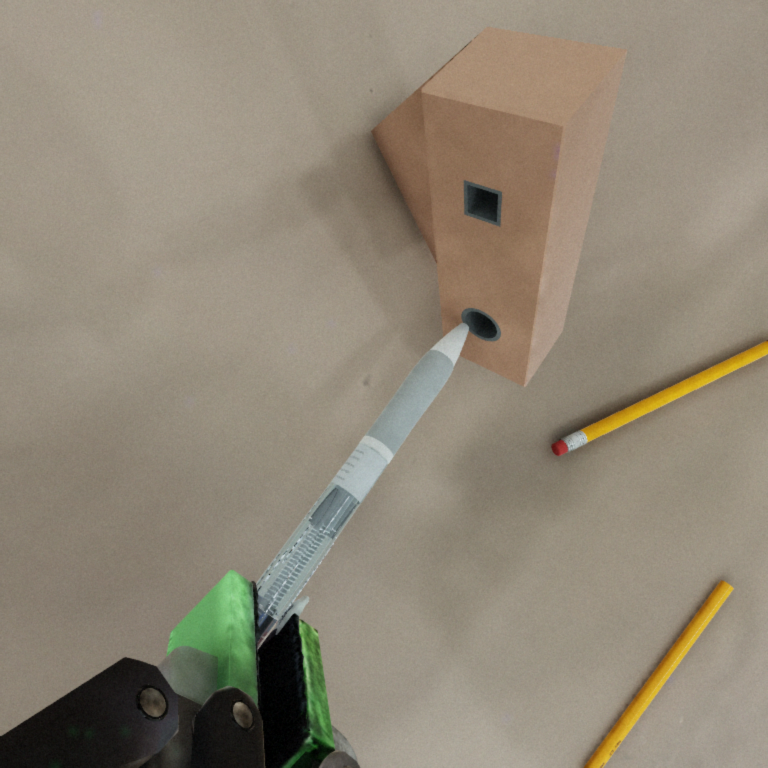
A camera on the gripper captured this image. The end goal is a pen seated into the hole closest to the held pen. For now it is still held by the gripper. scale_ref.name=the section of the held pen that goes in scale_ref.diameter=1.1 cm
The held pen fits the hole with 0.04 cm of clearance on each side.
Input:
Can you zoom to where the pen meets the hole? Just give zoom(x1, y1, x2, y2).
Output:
zoom(380, 280, 510, 410)
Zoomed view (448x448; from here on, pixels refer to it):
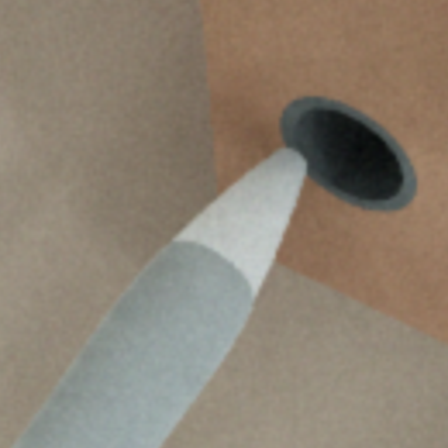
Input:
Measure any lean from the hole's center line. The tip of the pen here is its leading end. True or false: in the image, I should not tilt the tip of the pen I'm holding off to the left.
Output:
True
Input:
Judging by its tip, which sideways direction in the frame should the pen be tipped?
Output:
Right
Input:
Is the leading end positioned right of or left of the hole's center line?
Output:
Left
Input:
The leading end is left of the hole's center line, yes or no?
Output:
Yes
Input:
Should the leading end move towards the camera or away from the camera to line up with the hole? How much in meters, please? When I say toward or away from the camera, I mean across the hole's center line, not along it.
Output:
Towards, 0.006 m
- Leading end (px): (292, 158)
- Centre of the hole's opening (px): (347, 155)
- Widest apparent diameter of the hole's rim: 126 px
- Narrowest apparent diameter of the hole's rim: 68 px
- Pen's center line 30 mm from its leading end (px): (125, 392)
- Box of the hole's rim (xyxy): [293, 108, 403, 200]
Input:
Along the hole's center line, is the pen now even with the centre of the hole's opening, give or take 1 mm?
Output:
Yes
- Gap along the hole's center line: 0.000 m
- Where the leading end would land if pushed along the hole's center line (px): (294, 157)
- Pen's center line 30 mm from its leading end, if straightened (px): (117, 388)
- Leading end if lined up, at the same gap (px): (345, 157)
